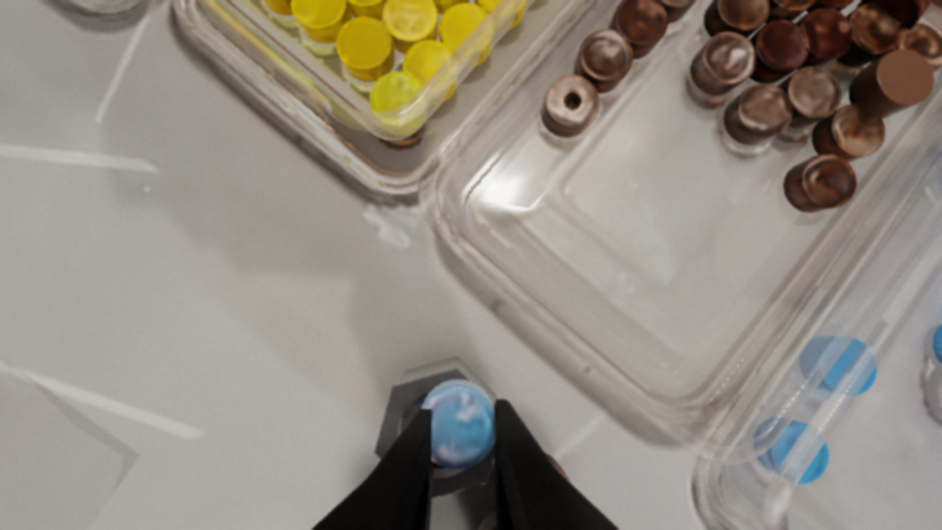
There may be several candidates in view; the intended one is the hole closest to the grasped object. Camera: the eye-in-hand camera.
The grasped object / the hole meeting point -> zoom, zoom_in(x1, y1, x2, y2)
zoom_in(350, 270, 590, 510)
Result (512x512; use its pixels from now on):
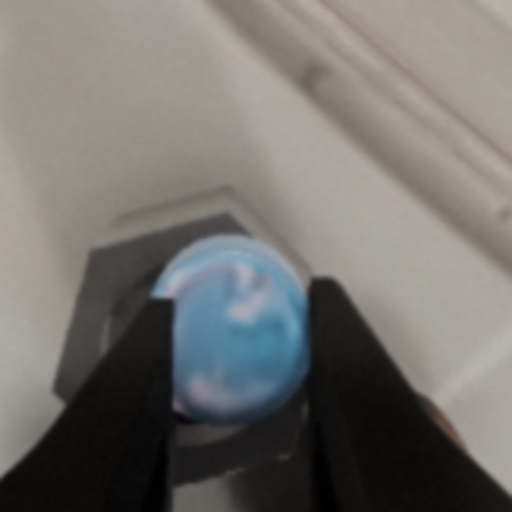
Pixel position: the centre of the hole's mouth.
x=190, y=351
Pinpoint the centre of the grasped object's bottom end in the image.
x=229, y=312
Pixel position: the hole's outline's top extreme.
x=191, y=259
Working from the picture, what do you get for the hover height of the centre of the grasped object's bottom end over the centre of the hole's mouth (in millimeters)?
5.0
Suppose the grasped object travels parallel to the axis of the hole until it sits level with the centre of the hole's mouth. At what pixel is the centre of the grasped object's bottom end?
x=229, y=302
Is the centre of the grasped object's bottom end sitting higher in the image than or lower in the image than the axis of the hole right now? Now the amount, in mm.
6.2 mm higher
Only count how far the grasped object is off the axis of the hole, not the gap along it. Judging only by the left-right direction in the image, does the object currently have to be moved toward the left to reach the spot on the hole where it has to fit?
Yes
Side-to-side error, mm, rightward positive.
5.0 mm
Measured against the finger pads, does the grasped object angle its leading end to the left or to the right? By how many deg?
0°
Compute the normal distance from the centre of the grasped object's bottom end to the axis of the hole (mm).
7.9
